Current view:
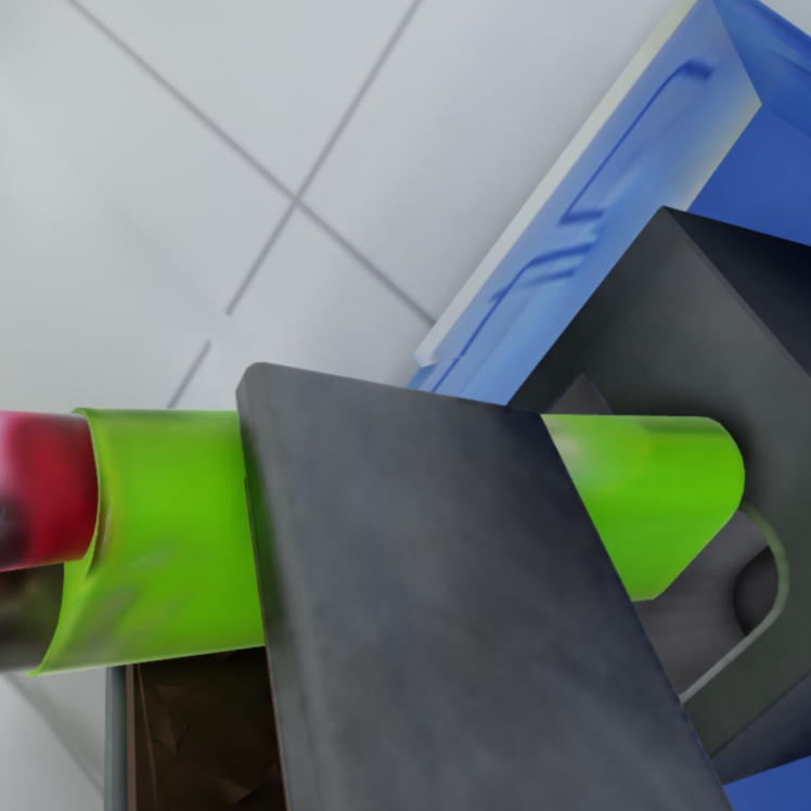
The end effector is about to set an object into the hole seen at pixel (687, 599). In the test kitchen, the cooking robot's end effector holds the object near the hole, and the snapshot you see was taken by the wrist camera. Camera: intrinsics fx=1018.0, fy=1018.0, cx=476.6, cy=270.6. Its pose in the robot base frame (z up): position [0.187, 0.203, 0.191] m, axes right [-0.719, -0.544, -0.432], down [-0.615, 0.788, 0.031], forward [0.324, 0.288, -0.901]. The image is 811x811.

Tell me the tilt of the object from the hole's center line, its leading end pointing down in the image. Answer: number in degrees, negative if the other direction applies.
0

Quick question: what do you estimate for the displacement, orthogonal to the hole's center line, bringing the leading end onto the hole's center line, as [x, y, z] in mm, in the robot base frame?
[-7.2, 7.8, 2.2]

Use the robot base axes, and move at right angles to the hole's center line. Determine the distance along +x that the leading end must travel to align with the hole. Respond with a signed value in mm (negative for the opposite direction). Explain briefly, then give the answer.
Move down in the image ≈ 10.7 mm, along [-0.74, 0.63, 0.25]
Move farther from the camera ≈ 1.3 mm, along [0.54, 0.77, -0.34]
x: 10.7 × -0.74 + 1.3 × 0.54 = -7.2 mm
Answer: -7.2

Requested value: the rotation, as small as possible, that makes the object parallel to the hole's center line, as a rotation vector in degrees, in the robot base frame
[3, -2, -1]

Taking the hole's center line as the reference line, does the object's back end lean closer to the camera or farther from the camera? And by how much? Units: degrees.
4 degrees farther

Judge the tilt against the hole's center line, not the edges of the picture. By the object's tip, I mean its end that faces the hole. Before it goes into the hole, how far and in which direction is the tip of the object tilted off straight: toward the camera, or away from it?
4° toward the camera

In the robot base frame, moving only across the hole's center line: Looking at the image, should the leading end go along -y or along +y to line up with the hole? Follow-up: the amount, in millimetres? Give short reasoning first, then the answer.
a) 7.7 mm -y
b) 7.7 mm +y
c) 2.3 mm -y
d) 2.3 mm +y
Move down in the image ≈ 10.7 mm, along [-0.74, 0.63, 0.25]
Move farther from the camera ≈ 1.3 mm, along [0.54, 0.77, -0.34]
y: 10.7 × 0.63 + 1.3 × 0.77 = 7.7 mm
Answer: b

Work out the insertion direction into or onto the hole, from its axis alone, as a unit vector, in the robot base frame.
[-0.40, -0.11, -0.91]
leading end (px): [675, 505]
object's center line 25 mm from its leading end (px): [514, 513]
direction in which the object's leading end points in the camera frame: [0.79, 0.11, 0.61]
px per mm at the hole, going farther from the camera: 6.9
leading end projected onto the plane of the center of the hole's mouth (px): [684, 505]
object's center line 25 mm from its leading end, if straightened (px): [524, 510]
